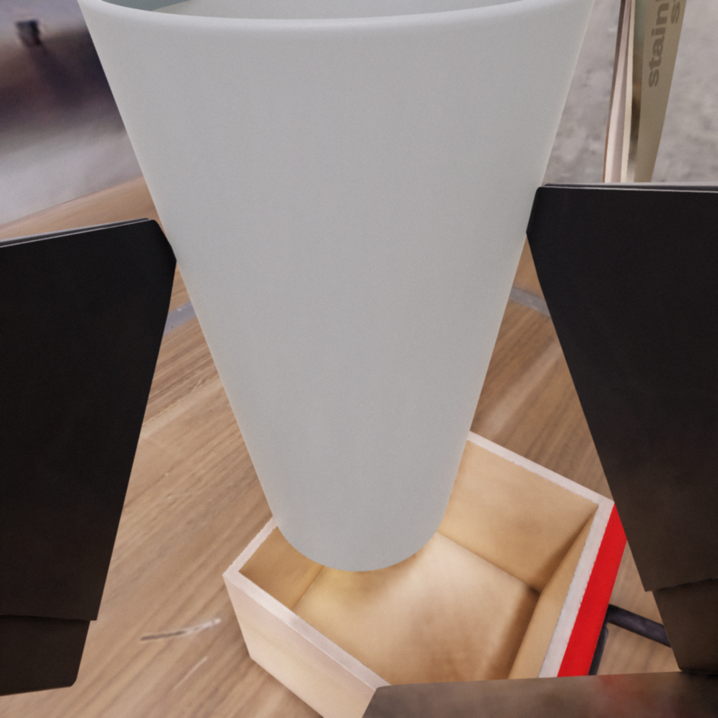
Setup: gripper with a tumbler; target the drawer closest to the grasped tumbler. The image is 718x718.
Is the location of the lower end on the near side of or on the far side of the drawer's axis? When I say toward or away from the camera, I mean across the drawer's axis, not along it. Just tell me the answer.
Far side

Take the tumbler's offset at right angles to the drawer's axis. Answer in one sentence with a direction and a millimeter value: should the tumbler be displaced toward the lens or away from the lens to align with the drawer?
It should be displaced 14.1 mm toward the lens.

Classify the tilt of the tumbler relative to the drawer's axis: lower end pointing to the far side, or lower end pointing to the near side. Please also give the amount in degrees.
Far side, 1 degree

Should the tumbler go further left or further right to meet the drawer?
right

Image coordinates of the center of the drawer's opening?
(429, 536)

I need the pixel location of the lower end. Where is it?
(358, 485)

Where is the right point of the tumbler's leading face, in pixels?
(447, 499)

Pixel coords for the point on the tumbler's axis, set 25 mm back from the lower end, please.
(357, 449)

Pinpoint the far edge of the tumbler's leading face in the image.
(373, 418)

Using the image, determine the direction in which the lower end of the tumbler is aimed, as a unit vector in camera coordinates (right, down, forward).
[0.02, 0.72, 0.70]

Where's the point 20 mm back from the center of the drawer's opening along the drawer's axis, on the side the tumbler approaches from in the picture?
(436, 509)

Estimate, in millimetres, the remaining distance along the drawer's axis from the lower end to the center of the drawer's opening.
3.9 mm

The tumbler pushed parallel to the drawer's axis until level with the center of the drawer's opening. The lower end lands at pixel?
(358, 491)

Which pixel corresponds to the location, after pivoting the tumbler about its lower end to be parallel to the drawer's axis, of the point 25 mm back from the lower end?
(361, 448)
